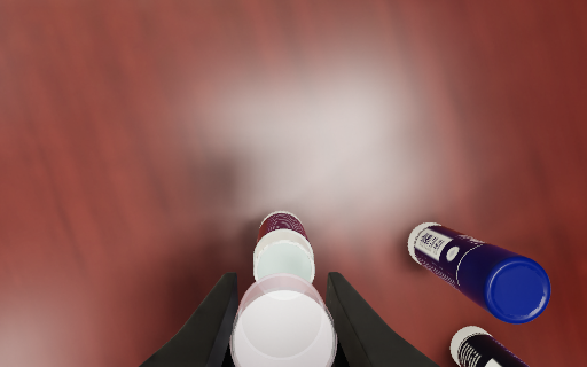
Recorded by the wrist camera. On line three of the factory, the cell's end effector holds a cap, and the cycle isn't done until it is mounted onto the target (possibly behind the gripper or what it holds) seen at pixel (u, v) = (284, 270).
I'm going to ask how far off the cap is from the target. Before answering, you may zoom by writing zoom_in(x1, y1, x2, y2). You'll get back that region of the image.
zoom_in(200, 137, 430, 367)
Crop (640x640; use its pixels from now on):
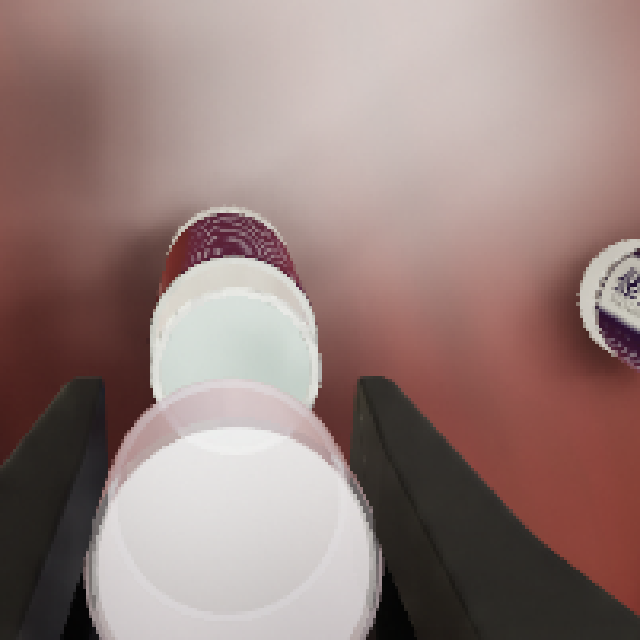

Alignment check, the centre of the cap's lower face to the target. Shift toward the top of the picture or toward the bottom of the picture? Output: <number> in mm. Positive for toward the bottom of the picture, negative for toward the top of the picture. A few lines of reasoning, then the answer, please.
Leading end at [228, 500], target at [236, 372]
Gap along the axis ≈ 34.3 mm
Pushed straight on, it lands at [225, 409]
Its miss has a component of 37.5 px toward the bottom of the picture
Scale that way ≈ 7.53 px/mm
Offset = 37.5 / 7.53 = 5.0 mm
Answer: -5.0

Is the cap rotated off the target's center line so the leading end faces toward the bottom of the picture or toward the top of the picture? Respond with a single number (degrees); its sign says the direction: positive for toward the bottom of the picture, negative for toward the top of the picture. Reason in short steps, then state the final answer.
Leading end at [228, 500]
20 mm back along its center line: [233, 554]
If it were straight, that would be at [231, 579]
The difference has a component of 24.0 px toward the top of the picture
At about 11.25 px/mm, that's 24.0 / 11.25 = 2.1 mm
Its tail end leans asin(2.1 / 20) = 6° that way, so its leading end points toward the bottom of the picture
Answer: 6

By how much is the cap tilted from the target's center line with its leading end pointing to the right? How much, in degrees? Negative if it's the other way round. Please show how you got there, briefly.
Leading end at [228, 500]
20 mm back along its center line: [233, 554]
If it were straight, that would be at [231, 579]
The difference has a component of 2.0 px to the right
At about 11.45 px/mm, that's 2.0 / 11.45 = 0.2 mm
Its tail end leans asin(0.2 / 20) = 1° that way, so its leading end points to the left
Answer: -1

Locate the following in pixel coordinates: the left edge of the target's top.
[149, 372]

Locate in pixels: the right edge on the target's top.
[321, 371]

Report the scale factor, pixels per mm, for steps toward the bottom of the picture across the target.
7.5

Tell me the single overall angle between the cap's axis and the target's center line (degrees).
6°
